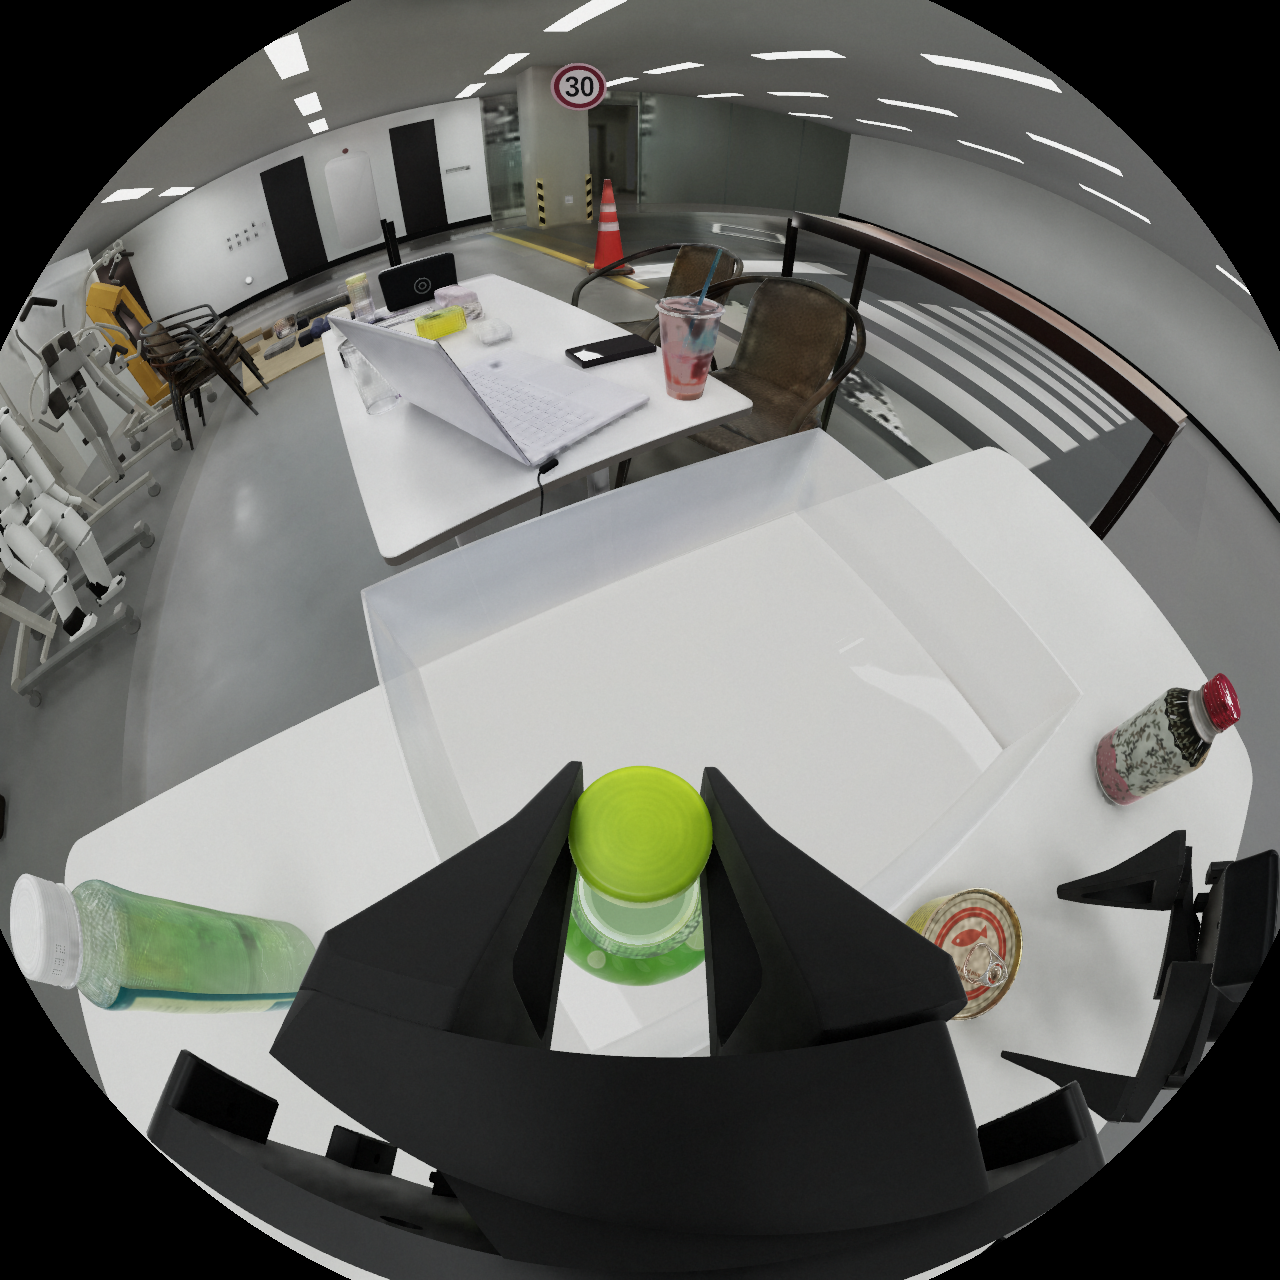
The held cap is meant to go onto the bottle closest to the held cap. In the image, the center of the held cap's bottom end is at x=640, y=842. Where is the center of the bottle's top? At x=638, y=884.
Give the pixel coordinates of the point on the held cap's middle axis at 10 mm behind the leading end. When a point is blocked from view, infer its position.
x=640, y=832
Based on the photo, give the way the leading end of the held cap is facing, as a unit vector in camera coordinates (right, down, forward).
[-0.01, 0.59, 0.81]
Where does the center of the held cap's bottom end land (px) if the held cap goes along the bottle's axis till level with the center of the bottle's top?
x=640, y=847
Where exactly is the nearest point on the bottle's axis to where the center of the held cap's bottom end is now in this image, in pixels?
x=638, y=882
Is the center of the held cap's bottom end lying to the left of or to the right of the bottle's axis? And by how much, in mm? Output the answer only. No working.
0.3 mm right
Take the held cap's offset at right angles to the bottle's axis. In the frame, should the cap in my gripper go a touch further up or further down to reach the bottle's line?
down
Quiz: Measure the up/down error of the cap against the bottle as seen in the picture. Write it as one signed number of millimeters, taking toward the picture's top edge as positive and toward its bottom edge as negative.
+9.1 mm
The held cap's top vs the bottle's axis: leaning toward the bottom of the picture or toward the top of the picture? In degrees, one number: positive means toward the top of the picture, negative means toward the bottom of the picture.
3.3
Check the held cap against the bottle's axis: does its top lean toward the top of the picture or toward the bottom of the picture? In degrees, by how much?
3.3° up
